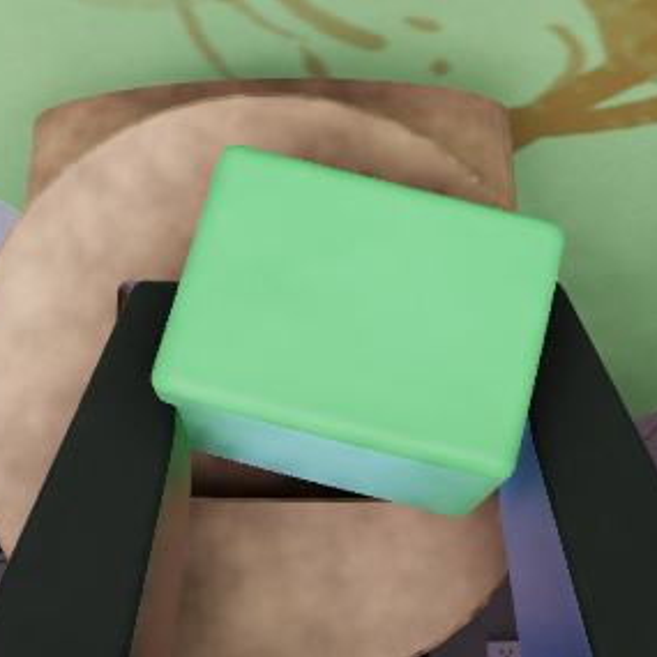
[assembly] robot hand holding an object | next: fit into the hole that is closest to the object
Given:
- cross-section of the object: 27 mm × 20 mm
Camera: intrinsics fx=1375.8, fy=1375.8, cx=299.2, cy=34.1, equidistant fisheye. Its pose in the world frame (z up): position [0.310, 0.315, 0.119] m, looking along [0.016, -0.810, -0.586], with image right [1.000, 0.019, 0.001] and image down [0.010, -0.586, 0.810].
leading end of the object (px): (348, 380)
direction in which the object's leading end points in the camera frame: [-0.01, 0.44, 0.90]
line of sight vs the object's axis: 12°
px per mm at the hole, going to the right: 10.8
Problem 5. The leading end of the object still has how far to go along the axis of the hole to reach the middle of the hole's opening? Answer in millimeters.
Hard to tell when looking along the axis: about 0 to 10 mm. A look from the side would settle it.
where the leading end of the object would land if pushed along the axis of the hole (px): (347, 382)
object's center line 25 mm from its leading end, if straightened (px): (362, 360)
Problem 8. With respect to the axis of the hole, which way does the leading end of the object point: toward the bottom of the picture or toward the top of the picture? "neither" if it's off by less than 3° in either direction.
down
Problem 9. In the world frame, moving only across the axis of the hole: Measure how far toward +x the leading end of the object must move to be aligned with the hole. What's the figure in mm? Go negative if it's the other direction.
-8
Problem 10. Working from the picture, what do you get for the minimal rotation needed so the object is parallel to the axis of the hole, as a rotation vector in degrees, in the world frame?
[8, 0, 0]
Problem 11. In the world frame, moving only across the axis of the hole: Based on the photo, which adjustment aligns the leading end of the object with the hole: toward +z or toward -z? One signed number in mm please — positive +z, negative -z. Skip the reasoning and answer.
1
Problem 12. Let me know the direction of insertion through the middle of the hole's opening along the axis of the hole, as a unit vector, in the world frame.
[0.01, -0.95, -0.31]
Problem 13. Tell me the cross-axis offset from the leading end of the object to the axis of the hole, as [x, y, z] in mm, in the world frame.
[-7.7, -0.4, 0.8]
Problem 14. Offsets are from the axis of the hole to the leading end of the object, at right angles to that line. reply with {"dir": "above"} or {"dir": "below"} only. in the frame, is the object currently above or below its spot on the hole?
{"dir": "above"}
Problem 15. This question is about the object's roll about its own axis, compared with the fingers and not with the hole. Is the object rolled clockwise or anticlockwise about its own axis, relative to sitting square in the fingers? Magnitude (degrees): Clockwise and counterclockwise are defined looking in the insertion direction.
clockwise, 15°
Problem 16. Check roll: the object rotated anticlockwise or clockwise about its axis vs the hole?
clockwise
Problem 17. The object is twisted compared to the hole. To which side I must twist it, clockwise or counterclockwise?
Counterclockwise
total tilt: 8°
